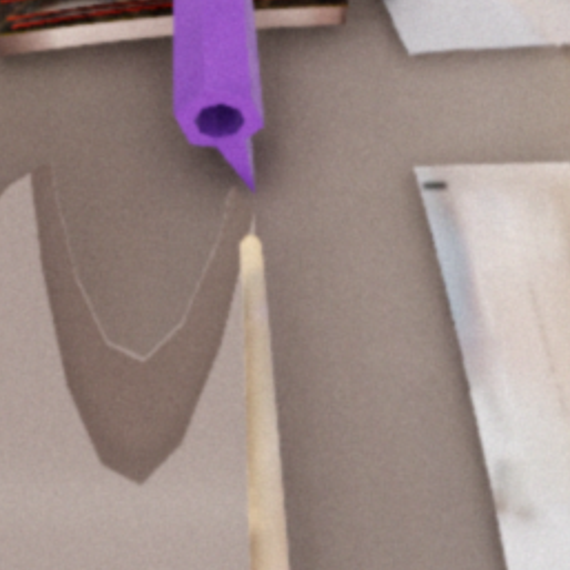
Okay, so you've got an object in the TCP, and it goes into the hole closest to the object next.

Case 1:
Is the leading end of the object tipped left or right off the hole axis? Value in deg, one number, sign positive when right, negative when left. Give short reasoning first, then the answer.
Leading end at [250, 239]
50 mm back along its center line: [267, 531]
If it were straight, that would be at [268, 544]
The difference has a component of 1.6 px left
At about 7.63 px/mm, that's 1.6 / 7.63 = 0.2 mm
Its back end leans asin(0.2 / 50) = 0° that way
=> 0
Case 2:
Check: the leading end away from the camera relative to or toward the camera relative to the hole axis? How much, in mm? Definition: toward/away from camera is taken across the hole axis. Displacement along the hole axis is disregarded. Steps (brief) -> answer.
Leading end at [250, 239], hole at [219, 121]
Gap along the axis ≈ 27.9 mm
Pushed straight in, it lands at [241, 113]
Its miss has a component of 6.7 px toward the camera
Scale that way ≈ 3.93 px/mm
Offset = 6.7 / 3.93 = 1.7 mm
=> Toward, 1.7 mm
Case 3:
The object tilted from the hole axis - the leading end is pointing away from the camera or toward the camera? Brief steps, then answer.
If it were straight, the object would be seen about 53° from end-on
It's seen about 48° from end-on
Its back end leans 53 - 48 = 5° toward the camera, so its leading end points away from the camera
=> Away
